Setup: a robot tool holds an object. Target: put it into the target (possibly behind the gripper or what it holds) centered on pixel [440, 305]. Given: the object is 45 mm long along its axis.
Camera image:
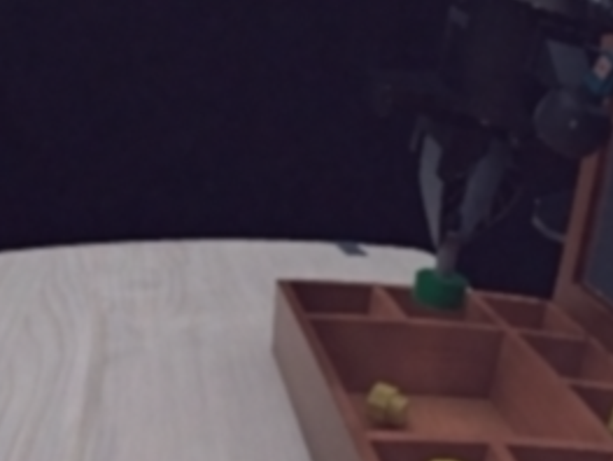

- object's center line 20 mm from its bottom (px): (443, 271)
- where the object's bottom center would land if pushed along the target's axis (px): (437, 306)
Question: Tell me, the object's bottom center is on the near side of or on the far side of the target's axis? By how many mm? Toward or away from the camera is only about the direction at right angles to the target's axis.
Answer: Unclear from this view: probably between 18.0 mm to the near side and 2.0 mm to the far side. I'd look again from closer, or from another side.
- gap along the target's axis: 3.3 mm
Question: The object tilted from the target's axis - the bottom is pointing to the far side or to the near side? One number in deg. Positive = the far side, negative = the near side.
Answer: -1
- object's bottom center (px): (437, 301)
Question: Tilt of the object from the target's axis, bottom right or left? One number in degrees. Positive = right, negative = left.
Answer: -1
